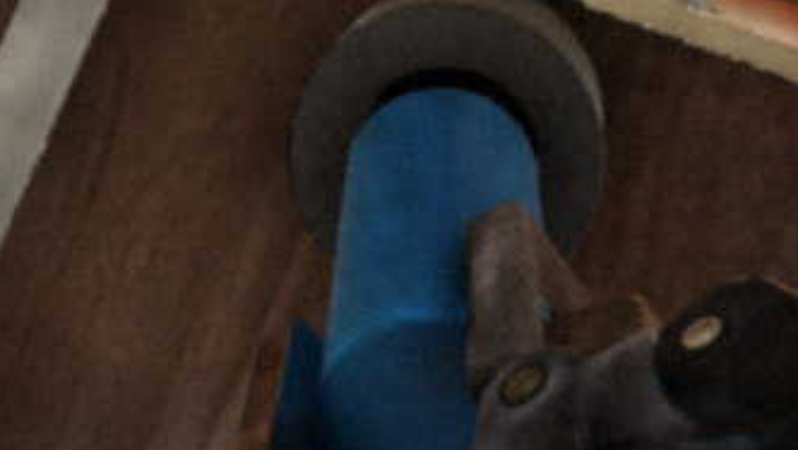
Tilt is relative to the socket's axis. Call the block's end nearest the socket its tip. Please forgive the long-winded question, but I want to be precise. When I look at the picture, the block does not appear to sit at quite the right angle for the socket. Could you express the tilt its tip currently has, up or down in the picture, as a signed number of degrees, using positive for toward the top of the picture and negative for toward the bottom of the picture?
+15°
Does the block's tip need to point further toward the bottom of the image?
Yes
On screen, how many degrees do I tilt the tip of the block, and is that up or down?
15°, down
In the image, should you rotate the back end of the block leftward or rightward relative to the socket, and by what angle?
Leftward, 5°
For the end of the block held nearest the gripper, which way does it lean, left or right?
right
